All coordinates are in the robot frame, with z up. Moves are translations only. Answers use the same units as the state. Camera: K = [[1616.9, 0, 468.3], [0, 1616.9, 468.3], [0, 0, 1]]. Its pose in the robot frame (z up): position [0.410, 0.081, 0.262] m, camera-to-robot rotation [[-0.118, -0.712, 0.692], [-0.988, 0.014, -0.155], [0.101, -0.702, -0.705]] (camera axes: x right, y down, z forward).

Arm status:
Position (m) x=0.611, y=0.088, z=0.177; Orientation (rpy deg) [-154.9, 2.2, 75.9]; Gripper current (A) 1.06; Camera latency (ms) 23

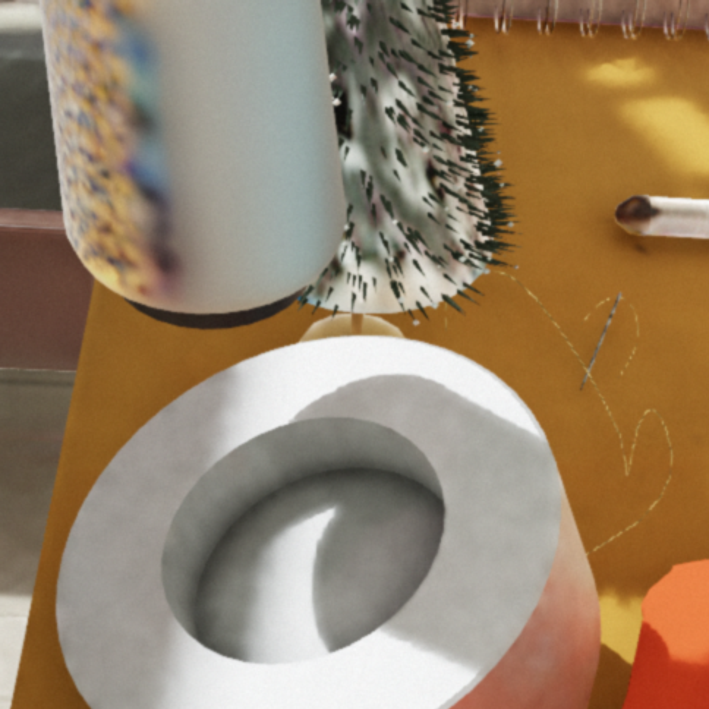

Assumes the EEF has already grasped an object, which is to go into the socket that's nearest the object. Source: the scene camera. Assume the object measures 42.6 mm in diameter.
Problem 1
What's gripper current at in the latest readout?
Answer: 1.06 A
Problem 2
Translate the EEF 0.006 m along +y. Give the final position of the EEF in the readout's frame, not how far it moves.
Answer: x=0.611, y=0.094, z=0.177
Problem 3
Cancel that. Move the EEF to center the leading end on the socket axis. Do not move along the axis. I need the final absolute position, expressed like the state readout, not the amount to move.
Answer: x=0.580, y=0.086, z=0.175
